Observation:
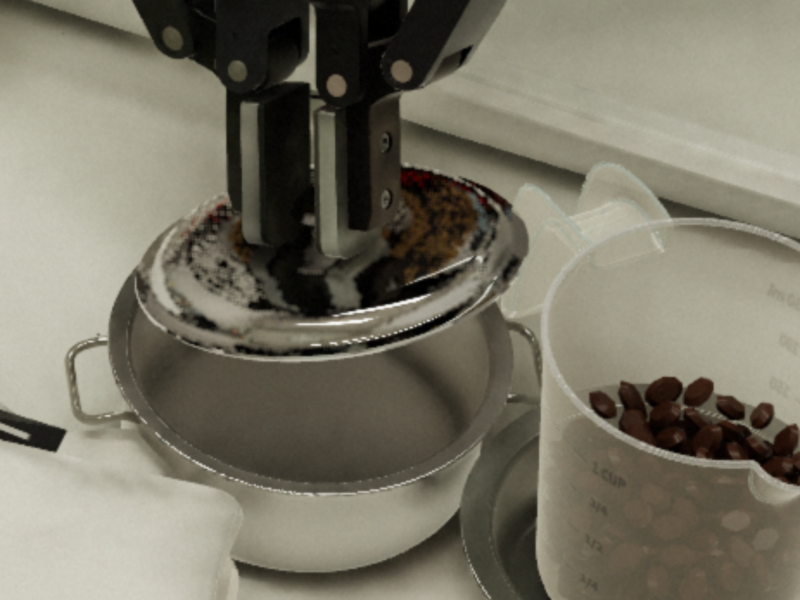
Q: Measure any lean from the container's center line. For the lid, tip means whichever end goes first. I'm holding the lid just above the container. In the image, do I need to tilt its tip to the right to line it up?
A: No

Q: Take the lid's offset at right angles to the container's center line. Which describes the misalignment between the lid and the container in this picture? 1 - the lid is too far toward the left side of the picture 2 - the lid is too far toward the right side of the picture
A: 2

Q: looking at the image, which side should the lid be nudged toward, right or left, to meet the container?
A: left

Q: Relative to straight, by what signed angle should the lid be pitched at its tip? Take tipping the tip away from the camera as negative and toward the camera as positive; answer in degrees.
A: -16°

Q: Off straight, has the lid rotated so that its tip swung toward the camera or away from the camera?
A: Toward the camera

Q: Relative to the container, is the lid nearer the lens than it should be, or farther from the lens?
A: Farther

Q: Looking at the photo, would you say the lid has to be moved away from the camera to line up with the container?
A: No

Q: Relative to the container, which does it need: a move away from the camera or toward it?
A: toward
